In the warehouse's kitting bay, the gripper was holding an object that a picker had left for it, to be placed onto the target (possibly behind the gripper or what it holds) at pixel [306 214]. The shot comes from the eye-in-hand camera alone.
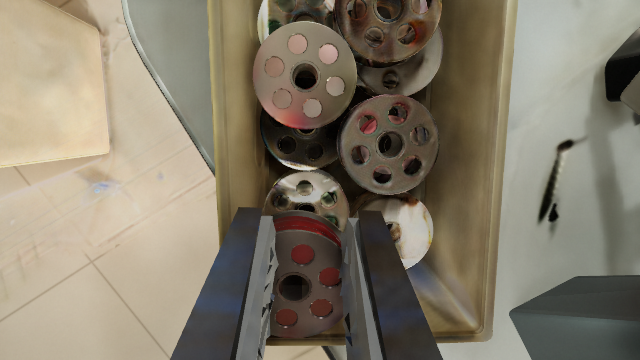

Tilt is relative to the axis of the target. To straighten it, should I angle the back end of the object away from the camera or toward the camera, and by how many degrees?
Toward the camera, 8 degrees

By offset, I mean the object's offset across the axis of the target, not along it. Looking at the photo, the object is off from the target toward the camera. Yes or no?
No

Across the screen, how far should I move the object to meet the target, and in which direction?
2.1 mm to the right

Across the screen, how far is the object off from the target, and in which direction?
2.1 mm to the left

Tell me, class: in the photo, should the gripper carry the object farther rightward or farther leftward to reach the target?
It should carry it farther rightward.
